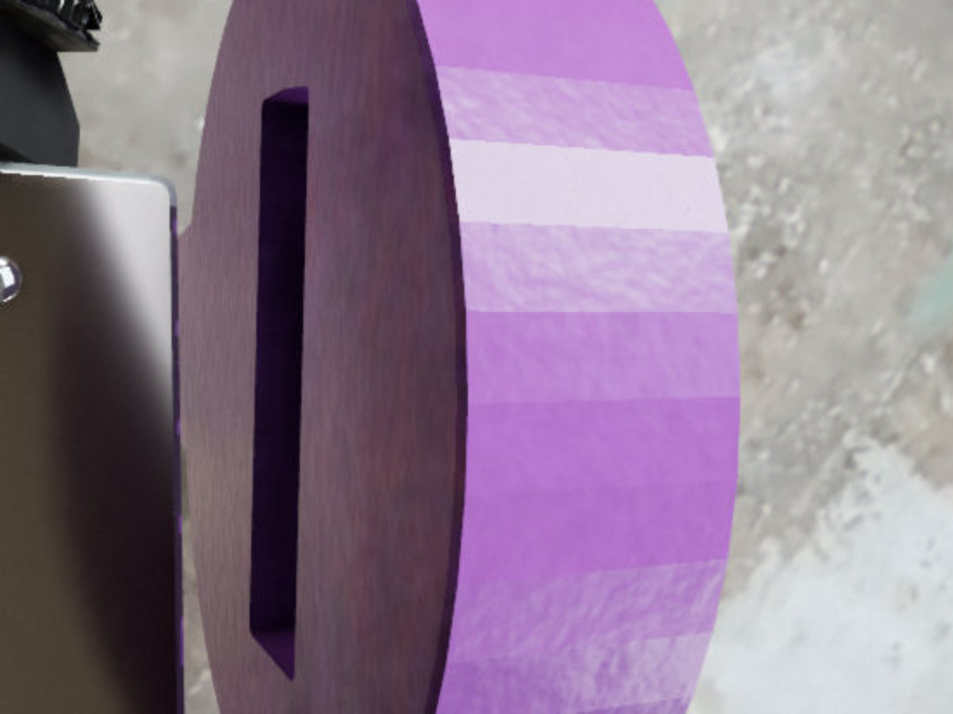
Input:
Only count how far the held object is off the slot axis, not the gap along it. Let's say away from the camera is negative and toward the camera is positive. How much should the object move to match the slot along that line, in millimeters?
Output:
+3 mm
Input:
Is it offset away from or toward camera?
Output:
Away
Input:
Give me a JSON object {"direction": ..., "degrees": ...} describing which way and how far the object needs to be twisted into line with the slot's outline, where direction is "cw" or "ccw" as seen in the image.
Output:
{"direction": "cw", "degrees": 8}
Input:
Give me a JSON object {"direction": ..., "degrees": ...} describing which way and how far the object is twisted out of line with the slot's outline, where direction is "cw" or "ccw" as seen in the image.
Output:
{"direction": "ccw", "degrees": 8}
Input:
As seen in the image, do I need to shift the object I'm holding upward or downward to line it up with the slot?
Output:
upward
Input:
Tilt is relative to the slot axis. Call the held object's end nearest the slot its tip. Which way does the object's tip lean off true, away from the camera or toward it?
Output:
Away
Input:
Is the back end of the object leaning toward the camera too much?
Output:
Yes
